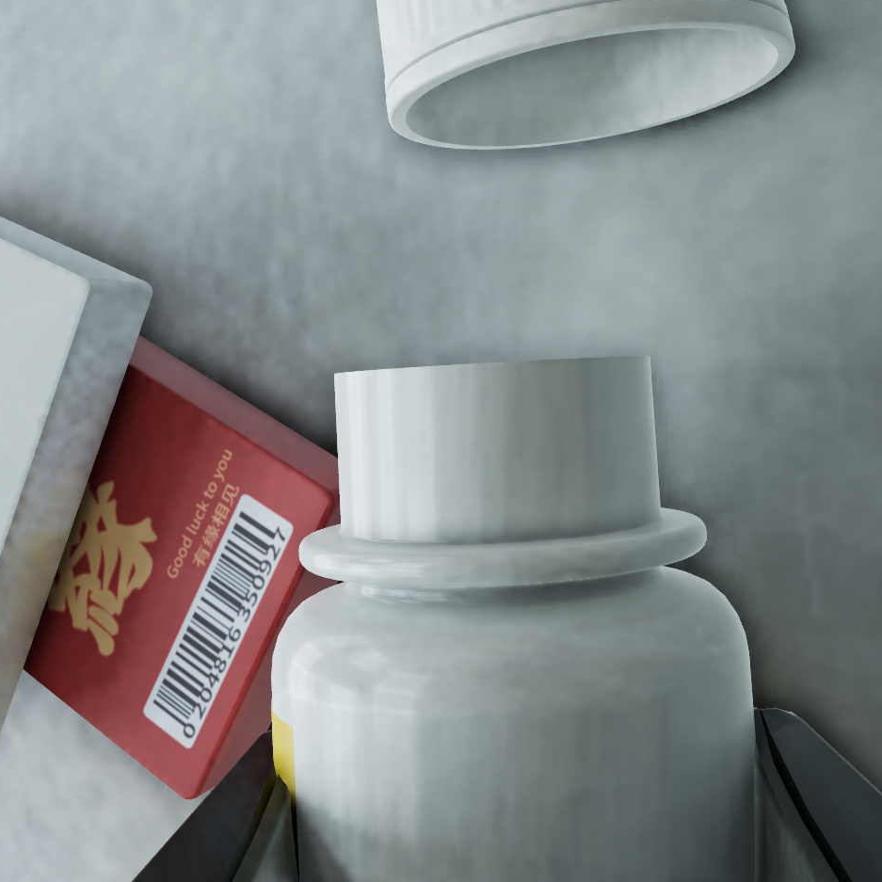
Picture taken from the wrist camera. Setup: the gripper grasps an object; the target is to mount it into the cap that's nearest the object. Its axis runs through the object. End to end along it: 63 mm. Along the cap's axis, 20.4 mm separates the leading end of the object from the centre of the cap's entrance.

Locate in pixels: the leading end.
(491, 365)

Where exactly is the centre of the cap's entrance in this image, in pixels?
(589, 95)

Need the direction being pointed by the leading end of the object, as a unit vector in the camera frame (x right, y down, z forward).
[-0.05, -0.99, 0.09]

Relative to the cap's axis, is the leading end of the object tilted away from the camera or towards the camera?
towards

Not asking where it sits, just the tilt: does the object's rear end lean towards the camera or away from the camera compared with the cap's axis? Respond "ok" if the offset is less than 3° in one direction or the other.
ok

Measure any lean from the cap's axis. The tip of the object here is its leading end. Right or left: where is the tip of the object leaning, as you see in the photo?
right

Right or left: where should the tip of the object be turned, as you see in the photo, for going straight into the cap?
left
